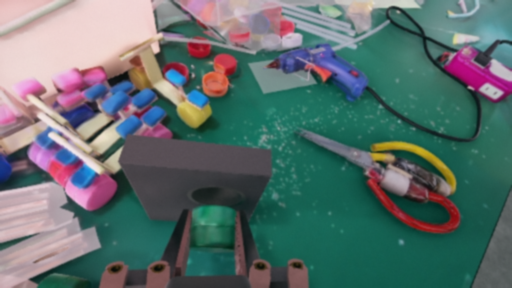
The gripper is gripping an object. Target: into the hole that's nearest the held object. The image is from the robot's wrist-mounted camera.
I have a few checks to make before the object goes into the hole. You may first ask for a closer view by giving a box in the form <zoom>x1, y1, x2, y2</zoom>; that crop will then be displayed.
<zoom>160, 170, 270, 280</zoom>
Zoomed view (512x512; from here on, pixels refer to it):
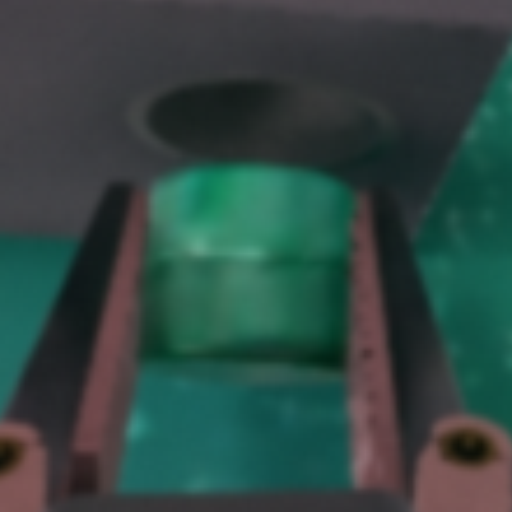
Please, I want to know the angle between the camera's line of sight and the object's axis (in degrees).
76°
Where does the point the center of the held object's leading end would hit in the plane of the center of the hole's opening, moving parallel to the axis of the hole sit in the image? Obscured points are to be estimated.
x=262, y=127
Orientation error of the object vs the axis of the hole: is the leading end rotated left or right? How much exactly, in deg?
0°
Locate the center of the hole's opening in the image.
x=265, y=128
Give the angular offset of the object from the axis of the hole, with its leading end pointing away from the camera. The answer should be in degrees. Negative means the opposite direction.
-4
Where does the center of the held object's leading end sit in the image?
x=256, y=189
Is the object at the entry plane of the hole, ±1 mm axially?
no
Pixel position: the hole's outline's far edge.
x=260, y=168
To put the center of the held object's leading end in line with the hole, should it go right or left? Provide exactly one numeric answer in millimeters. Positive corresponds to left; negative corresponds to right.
-0.4
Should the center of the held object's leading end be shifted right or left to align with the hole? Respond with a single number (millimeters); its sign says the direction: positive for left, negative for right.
-0.4
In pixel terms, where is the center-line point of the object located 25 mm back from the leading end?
x=238, y=362
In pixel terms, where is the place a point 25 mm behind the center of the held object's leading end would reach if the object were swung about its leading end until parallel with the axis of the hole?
x=238, y=360
